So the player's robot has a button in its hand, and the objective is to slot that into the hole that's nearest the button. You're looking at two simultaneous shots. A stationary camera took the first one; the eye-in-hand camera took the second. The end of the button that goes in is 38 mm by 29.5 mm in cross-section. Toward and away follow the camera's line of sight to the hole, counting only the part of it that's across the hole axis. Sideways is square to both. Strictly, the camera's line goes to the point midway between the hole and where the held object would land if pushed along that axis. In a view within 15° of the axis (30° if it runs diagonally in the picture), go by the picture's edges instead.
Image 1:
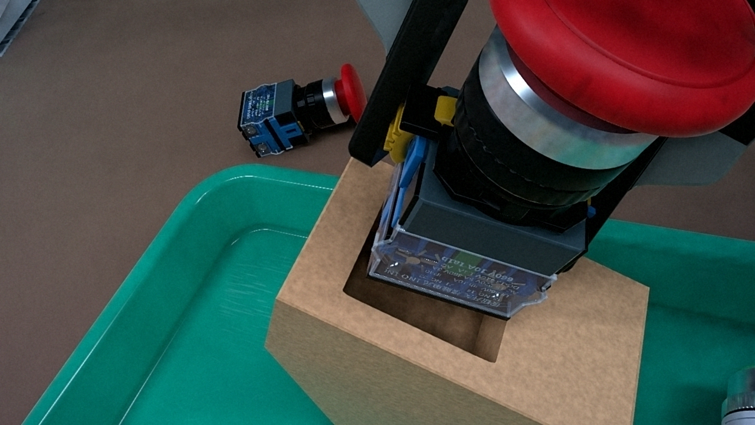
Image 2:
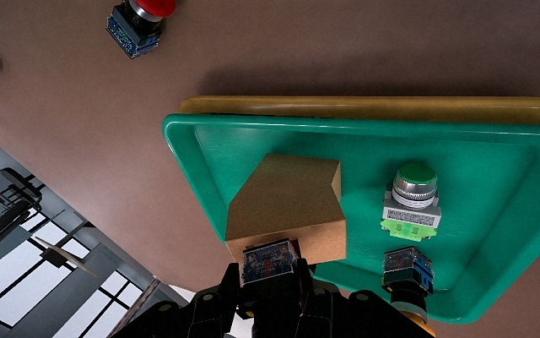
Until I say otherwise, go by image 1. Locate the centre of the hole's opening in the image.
(438, 274)

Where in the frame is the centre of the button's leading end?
(445, 246)

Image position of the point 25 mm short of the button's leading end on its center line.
(486, 194)

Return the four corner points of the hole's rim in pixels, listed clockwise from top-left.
(387, 193), (524, 257), (495, 365), (341, 292)

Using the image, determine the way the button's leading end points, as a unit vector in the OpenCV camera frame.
[-0.23, 0.48, 0.84]

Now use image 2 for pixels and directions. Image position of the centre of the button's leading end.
(272, 254)

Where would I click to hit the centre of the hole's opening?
(274, 253)

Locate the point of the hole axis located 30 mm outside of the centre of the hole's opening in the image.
(278, 293)

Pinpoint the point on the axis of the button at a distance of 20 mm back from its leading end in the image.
(274, 281)

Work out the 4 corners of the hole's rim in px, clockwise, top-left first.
(244, 246), (297, 237), (302, 260), (254, 268)

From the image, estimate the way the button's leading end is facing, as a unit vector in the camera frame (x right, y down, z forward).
[-0.06, -0.58, 0.81]

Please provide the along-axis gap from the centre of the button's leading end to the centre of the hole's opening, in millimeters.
4.2

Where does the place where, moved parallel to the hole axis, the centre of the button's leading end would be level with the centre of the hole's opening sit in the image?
(271, 249)

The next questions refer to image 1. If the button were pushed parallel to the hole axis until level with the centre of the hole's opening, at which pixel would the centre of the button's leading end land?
(440, 254)

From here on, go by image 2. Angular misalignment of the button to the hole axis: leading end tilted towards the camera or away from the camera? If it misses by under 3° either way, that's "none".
none

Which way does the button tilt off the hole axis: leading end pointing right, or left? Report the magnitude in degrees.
0°

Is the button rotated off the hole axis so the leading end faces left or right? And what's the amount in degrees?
0°

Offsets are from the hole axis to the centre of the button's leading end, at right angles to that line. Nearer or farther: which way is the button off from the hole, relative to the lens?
Nearer

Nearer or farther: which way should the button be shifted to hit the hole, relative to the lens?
Farther

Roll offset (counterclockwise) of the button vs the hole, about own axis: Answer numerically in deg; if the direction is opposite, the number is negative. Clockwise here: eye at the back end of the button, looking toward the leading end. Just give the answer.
9

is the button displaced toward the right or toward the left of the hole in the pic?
toward the left

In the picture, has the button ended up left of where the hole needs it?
Yes

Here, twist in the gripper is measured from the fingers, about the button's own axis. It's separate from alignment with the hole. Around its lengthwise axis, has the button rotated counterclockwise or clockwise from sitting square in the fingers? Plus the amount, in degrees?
16° counterclockwise
